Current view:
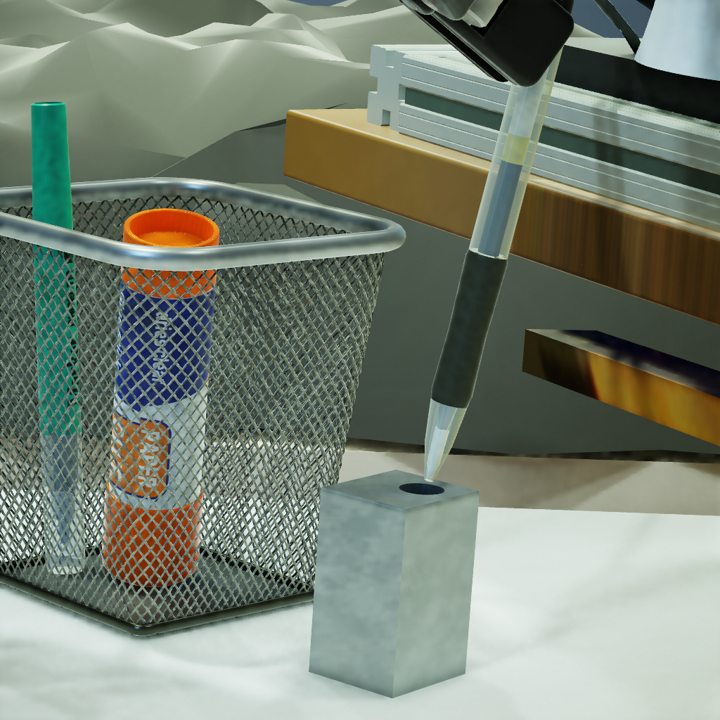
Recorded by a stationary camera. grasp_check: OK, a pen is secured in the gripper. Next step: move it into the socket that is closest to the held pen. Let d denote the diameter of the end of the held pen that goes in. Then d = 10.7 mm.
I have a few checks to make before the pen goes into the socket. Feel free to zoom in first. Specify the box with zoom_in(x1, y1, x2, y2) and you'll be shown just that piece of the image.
zoom_in(330, 330, 530, 530)
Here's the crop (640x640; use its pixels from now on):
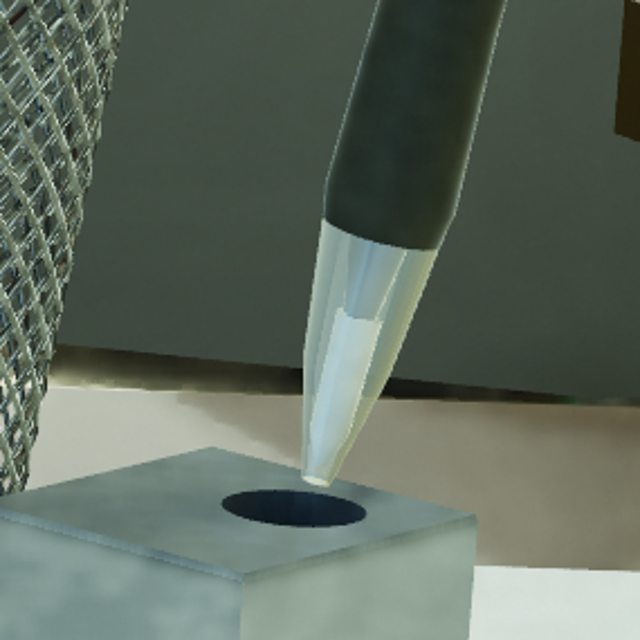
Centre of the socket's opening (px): [294, 508]
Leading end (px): [316, 481]
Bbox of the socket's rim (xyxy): [220, 489, 367, 527]
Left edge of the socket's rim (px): [220, 502]
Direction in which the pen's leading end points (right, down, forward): [-0.24, 0.95, 0.20]
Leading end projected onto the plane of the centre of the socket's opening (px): [314, 504]
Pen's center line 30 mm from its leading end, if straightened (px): [343, 120]
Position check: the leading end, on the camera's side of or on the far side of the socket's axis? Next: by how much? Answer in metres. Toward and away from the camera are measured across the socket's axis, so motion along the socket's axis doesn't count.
Far side, 0.0018 m
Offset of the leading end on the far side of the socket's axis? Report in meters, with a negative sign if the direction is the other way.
0.0018
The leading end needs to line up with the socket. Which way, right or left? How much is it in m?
Left, 0.0016 m
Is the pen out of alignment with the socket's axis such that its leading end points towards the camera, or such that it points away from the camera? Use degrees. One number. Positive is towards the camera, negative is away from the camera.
1
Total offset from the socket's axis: 0.0024 m
